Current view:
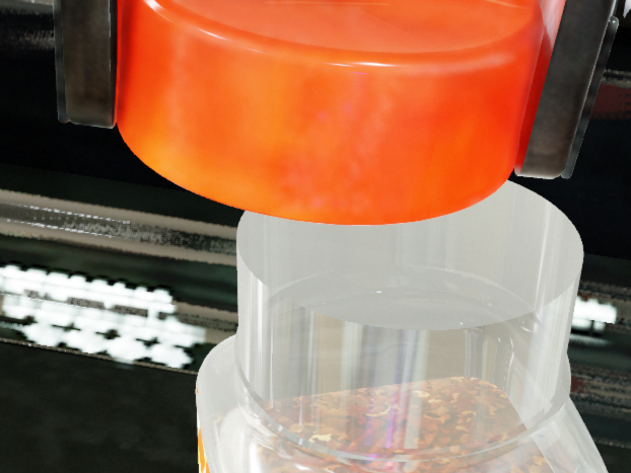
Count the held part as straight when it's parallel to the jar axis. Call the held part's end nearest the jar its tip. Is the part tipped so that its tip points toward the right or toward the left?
Its tip points toward the left.

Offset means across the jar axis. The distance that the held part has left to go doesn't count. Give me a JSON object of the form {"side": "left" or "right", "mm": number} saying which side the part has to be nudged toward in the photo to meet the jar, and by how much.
{"side": "right", "mm": 13.8}

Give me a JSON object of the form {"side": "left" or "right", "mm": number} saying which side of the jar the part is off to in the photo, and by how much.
{"side": "left", "mm": 13.8}

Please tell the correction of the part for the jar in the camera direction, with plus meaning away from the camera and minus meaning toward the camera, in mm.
-2.6 mm

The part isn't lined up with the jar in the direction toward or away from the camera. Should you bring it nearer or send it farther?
Nearer
